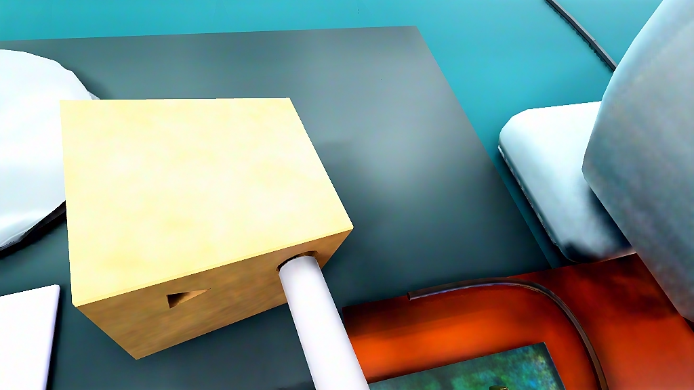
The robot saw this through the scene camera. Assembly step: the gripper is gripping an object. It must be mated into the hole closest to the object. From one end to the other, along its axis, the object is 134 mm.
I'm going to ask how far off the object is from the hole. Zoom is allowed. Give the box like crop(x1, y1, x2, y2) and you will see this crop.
crop(200, 150, 440, 390)
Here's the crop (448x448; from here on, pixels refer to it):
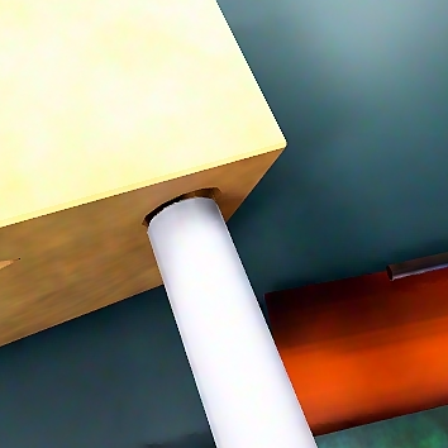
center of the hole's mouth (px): (182, 207)
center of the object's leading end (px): (181, 214)
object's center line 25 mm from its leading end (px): (252, 407)
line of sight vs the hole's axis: 74°
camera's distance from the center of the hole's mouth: 8.1 cm

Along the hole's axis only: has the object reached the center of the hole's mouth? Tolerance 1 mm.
yes
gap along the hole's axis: 0.1 cm
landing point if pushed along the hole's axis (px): (179, 208)
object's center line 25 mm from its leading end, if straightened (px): (256, 406)

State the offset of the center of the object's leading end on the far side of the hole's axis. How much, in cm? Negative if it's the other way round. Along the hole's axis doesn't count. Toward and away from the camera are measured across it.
0.0

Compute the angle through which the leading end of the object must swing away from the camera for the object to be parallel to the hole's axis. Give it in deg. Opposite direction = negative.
-9

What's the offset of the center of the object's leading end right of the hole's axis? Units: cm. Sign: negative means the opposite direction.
0.0
